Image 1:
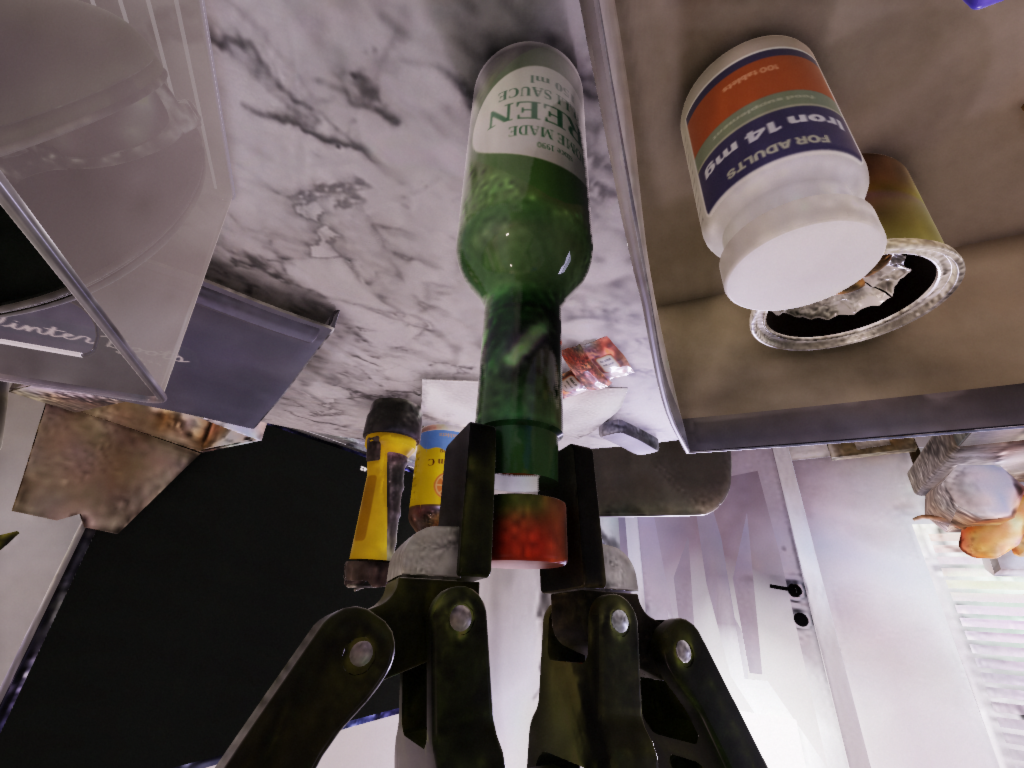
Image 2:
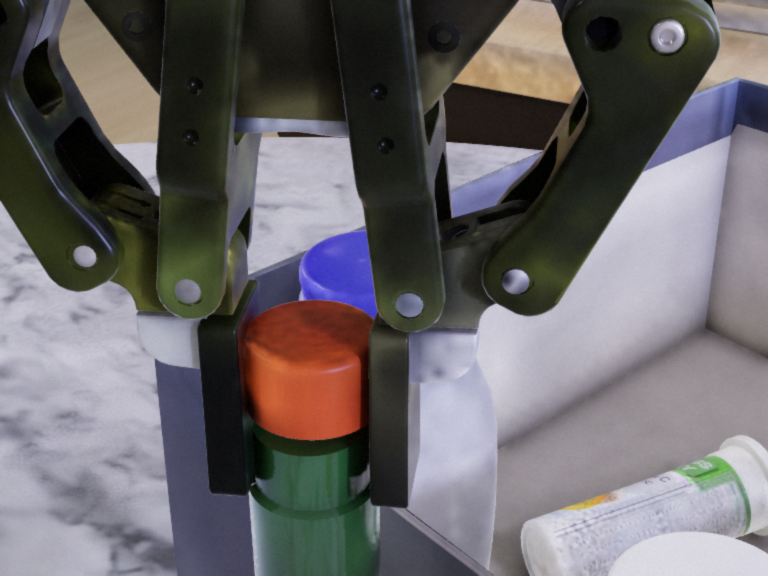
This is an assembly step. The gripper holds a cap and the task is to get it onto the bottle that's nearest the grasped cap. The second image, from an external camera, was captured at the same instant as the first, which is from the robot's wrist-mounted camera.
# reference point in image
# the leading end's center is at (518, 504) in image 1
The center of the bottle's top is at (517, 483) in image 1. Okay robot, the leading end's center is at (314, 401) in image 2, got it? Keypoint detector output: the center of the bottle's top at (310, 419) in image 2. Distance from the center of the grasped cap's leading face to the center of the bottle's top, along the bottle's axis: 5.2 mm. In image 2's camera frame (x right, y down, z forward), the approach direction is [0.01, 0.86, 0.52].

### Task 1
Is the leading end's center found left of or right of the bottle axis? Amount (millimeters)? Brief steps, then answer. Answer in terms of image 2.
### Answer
Leading end at (314, 401), bottle at (310, 419)
Gap along the axis ≈ 5.2 mm
Pushed straight on, it lands at (315, 424)
Its miss has a component of 4.4 px right
Scale that way ≈ 5.27 px/mm
Offset = 4.4 / 5.27 = 0.8 mm
=> Right, 0.8 mm

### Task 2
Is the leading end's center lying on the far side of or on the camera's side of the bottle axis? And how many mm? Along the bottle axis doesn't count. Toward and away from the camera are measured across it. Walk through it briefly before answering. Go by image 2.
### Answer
Image 2: leading end at (314, 401), bottle at (310, 419)
Image 1: leading end at (518, 504), bottle at (517, 483)
Let g be the gap along the axis, d the offset away from image 2's camera, and s the offset to the right in image 2
s ≈ 0.8 mm
In image 2 it looks 3.4 mm out along the axis: 0.81 g + 0.59 d = 3.4
In image 1 it looks 5.5 mm out along the axis: 0.98 g - 0.21 d + 0.06 s = 5.5
Solving: g = 5.3 mm, d = -1.4 mm
=> Camera's side, 1.4 mm
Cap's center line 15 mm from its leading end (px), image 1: (517, 563)
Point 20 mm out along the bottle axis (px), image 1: (514, 562)
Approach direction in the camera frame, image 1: [0.04, -0.90, 0.44]
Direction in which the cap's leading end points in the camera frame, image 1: [0.02, -0.88, 0.47]
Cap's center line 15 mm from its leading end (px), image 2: (312, 332)
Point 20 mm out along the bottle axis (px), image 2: (307, 331)
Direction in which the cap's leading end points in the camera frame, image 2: [0.01, 0.87, 0.48]
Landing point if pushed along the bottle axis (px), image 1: (518, 484)

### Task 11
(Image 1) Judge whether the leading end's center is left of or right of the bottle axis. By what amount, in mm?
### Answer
Right, 0.4 mm

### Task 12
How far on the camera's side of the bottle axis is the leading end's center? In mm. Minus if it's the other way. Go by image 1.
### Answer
-1.6

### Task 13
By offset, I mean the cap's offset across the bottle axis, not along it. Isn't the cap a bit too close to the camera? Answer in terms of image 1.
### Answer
No
